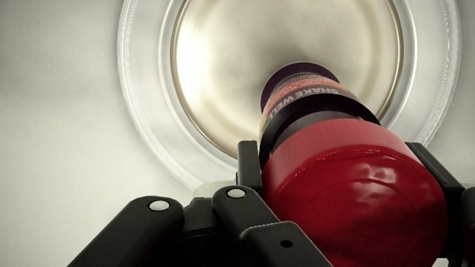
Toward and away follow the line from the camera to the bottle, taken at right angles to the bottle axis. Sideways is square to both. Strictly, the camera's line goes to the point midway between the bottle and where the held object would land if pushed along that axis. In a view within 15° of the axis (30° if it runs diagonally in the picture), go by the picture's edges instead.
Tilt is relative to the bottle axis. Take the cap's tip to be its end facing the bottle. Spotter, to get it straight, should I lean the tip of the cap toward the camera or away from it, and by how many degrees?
Away from the camera, 5°
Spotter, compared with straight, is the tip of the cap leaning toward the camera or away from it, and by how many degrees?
Toward the camera, 5°
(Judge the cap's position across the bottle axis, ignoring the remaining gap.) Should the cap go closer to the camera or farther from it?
Farther
